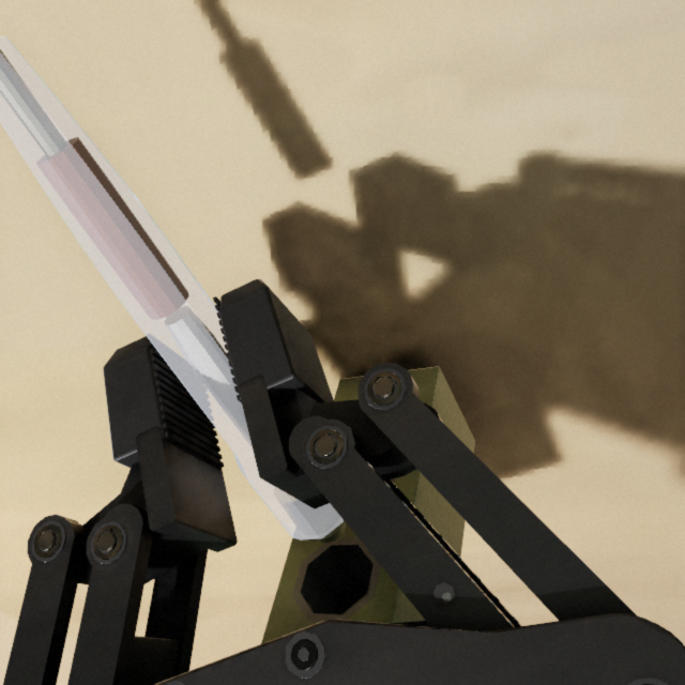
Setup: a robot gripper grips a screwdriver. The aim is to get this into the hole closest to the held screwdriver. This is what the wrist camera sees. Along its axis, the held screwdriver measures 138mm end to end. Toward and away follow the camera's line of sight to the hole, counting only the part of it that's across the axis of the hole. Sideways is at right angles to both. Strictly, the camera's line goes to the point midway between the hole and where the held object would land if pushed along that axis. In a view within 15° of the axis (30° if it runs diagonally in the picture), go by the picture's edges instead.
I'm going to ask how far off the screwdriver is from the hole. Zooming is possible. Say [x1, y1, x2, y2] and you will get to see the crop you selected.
[170, 310, 490, 630]
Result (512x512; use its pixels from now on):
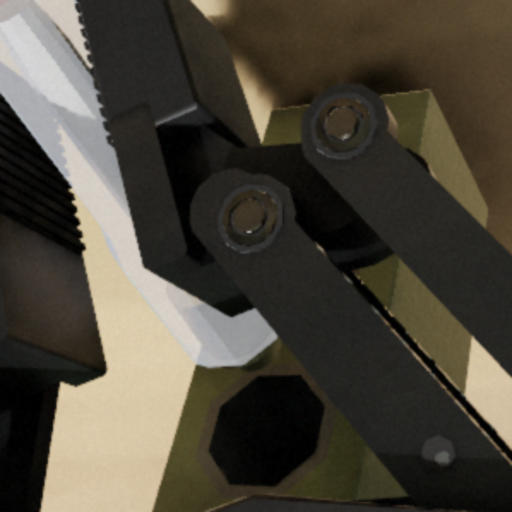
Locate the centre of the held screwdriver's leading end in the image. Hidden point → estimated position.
[259, 352]
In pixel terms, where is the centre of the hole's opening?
[266, 428]
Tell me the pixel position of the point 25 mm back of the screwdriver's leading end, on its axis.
[153, 205]
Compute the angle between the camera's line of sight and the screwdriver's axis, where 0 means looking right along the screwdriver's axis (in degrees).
48
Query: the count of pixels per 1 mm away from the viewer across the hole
6.9
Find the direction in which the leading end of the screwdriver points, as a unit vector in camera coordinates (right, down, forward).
[0.44, 0.74, 0.51]
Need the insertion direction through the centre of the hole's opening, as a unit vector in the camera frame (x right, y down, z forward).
[0.40, 0.69, 0.60]
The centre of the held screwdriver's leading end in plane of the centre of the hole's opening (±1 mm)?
no
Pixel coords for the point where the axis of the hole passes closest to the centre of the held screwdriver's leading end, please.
[238, 395]
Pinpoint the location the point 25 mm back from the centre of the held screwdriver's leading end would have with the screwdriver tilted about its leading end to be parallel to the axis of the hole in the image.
[159, 220]
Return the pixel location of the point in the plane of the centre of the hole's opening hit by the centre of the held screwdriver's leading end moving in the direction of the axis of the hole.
[286, 386]
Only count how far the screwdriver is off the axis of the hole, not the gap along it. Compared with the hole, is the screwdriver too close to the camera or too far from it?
Too far
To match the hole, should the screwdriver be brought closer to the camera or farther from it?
Closer
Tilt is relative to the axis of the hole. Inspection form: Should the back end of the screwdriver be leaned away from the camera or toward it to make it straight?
The back end should be leaned 6° toward the camera.
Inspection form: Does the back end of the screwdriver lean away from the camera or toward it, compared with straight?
The back end leans 6° away from the camera.
